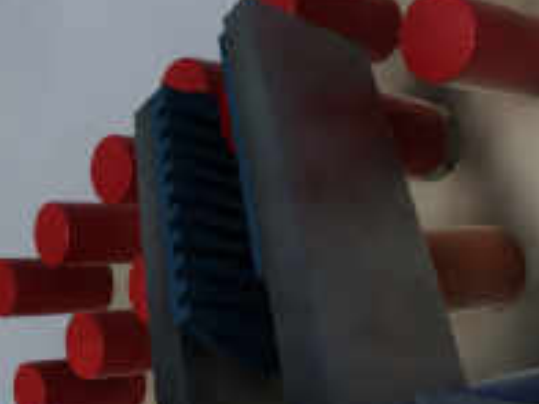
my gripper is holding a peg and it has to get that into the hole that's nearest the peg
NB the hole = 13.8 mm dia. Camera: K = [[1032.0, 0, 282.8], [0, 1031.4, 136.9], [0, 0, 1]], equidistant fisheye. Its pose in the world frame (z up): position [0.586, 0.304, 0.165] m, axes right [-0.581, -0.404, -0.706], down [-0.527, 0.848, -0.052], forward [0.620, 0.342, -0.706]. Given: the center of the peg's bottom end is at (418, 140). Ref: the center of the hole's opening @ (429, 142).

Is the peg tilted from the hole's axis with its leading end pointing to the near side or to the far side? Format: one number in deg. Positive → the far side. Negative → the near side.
-2.9
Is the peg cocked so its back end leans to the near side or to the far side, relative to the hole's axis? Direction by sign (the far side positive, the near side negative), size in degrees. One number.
+2.9
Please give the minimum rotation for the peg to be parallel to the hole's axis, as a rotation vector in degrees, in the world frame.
[-2, -4, 0]
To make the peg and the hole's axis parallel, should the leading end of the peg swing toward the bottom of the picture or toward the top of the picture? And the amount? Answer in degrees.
3.9 degrees up
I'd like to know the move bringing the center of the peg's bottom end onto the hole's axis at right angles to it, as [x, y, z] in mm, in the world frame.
[0.1, 0.2, 0.0]
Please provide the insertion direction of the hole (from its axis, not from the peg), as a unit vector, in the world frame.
[0.00, 0.00, -1.00]
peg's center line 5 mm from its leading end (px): (400, 137)
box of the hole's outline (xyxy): [400, 104, 461, 180]
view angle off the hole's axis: 36.9 degrees
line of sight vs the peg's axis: 40.6 degrees
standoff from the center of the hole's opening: 3.7 mm
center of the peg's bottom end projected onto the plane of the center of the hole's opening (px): (430, 141)
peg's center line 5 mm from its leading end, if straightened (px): (400, 139)
